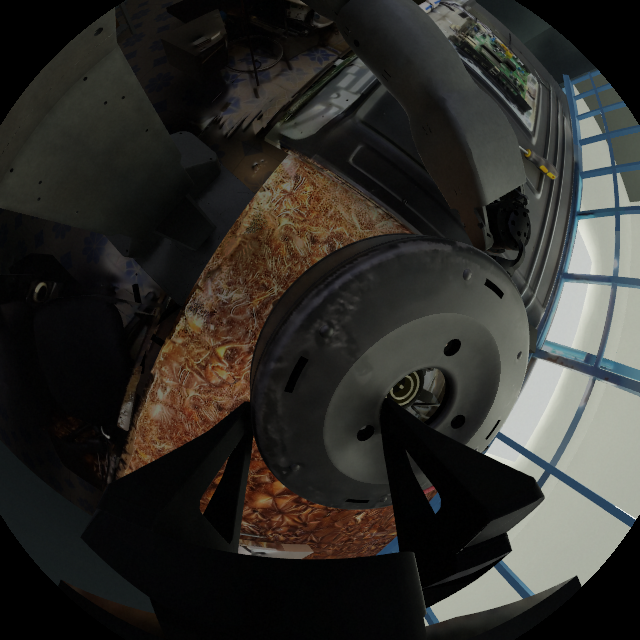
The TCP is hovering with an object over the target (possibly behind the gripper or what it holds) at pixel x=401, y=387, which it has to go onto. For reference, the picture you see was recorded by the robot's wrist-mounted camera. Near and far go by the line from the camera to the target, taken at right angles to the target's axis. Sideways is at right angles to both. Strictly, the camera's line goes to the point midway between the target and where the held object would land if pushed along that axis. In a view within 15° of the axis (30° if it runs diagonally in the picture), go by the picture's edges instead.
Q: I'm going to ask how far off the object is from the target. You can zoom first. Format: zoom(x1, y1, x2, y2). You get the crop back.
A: zoom(110, 200, 500, 590)
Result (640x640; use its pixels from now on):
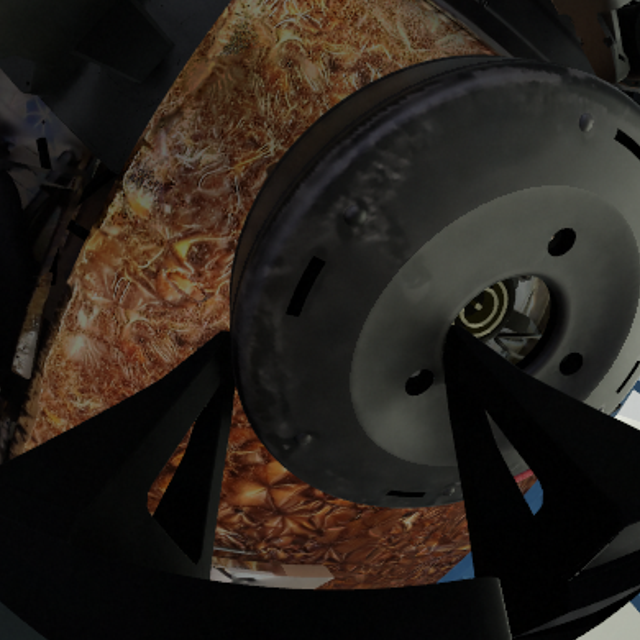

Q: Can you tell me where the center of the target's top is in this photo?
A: (479,307)

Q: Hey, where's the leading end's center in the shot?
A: (473,300)

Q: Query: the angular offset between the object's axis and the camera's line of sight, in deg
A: 40.8°

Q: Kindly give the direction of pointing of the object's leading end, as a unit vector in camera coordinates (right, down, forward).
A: [-0.17, -0.28, 0.95]

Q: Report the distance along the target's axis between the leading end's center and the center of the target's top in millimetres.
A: 13.4 mm

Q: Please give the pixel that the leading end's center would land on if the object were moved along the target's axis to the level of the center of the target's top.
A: (455,287)

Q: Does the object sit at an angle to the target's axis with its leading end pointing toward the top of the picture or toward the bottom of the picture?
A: Up

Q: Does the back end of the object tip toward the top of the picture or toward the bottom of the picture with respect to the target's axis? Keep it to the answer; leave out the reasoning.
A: Down

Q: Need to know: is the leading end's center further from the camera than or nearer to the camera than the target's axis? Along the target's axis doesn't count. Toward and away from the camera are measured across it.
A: Nearer
